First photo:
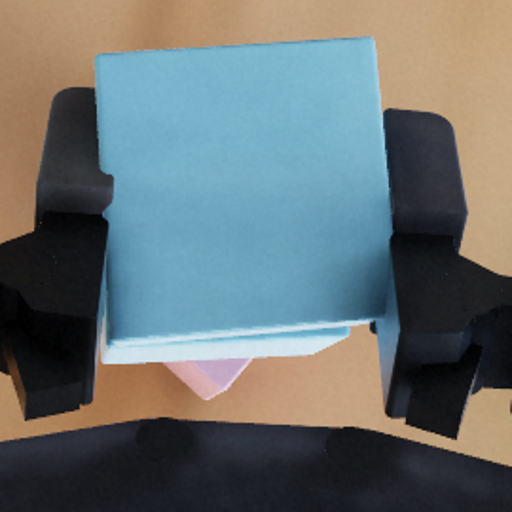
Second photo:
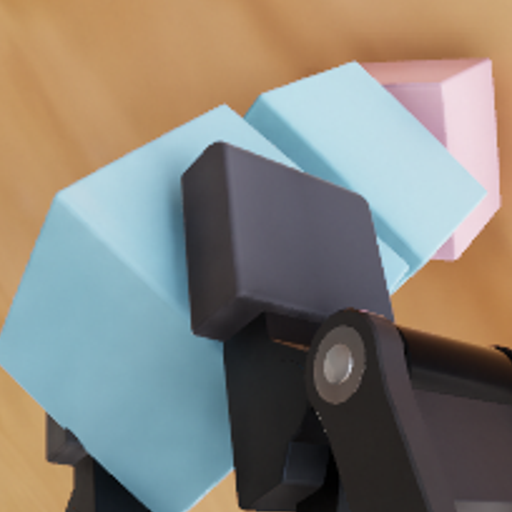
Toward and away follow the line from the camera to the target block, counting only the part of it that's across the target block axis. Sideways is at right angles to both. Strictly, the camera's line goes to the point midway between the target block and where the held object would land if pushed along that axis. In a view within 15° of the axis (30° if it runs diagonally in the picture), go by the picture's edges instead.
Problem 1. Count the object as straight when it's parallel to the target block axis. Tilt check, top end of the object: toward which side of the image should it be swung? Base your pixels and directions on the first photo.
Right
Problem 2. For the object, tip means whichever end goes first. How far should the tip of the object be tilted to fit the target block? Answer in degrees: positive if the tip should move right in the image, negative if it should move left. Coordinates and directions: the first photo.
-2°
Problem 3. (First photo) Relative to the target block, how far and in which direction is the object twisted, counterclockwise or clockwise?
It's twisted 2° counterclockwise.
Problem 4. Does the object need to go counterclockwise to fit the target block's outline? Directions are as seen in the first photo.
No
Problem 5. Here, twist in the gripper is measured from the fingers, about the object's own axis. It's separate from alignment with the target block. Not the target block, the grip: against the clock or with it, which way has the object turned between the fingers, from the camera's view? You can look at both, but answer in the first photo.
against
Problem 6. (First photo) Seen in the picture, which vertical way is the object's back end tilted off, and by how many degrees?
Down, 4°
